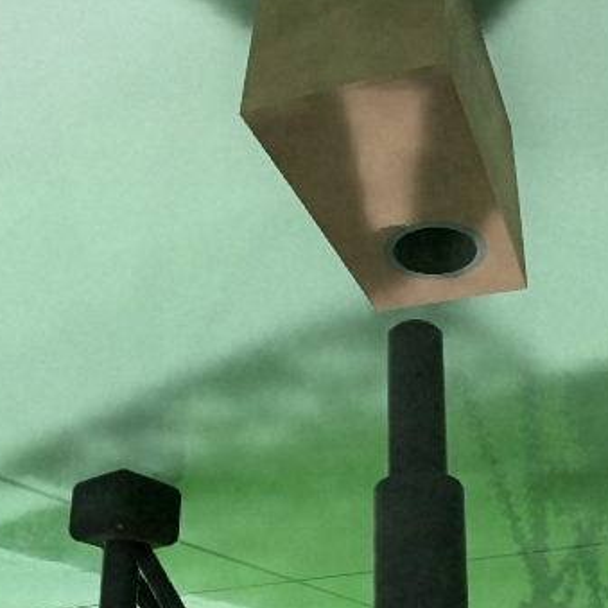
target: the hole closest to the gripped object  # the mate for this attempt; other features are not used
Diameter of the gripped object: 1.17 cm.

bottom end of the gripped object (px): (414, 331)
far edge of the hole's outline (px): (435, 274)
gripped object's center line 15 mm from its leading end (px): (417, 430)
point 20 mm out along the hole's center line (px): (438, 368)
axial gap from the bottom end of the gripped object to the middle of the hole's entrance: 0.0156 m
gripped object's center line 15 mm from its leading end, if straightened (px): (416, 430)
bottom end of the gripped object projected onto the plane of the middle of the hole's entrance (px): (413, 240)

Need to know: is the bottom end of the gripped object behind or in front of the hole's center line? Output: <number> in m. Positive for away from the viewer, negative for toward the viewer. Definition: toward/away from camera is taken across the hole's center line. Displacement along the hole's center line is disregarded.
-0.0030

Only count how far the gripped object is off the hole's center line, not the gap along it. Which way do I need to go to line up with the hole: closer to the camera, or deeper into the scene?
Deeper into the scene.
